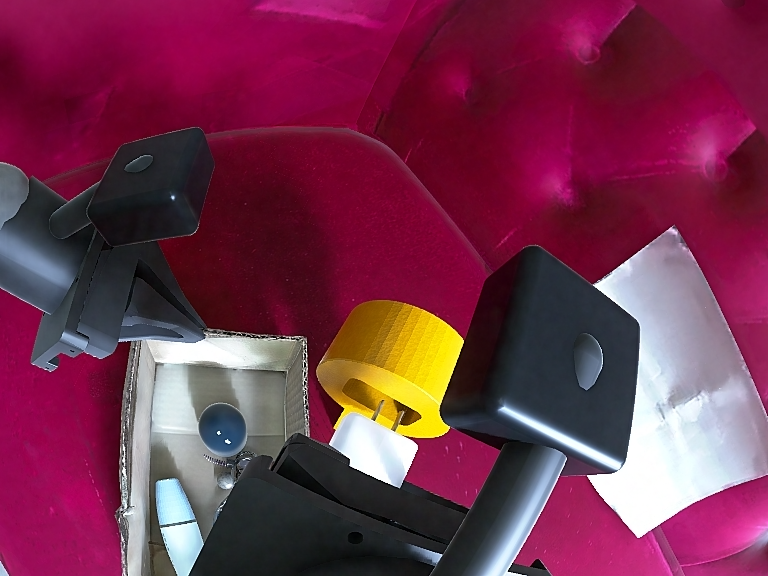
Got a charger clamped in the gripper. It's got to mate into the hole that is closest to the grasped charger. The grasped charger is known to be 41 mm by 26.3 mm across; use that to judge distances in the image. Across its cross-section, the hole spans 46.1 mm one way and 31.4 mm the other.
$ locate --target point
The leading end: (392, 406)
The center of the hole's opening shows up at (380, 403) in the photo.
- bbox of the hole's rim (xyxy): [339, 375, 425, 427]
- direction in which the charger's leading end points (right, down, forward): [0.41, -0.74, 0.54]
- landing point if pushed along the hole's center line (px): (393, 403)
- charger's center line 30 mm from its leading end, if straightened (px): (369, 453)
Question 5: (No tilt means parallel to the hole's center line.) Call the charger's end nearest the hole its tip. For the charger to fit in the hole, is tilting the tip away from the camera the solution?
Yes
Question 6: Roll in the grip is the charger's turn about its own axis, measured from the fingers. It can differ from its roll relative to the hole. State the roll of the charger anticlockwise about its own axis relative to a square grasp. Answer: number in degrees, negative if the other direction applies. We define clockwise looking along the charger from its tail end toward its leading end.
2
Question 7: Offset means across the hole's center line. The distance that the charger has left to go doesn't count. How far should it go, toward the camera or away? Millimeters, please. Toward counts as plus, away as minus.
-8.1 mm
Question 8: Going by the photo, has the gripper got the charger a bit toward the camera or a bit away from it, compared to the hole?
A bit toward the camera, 8.1 mm.
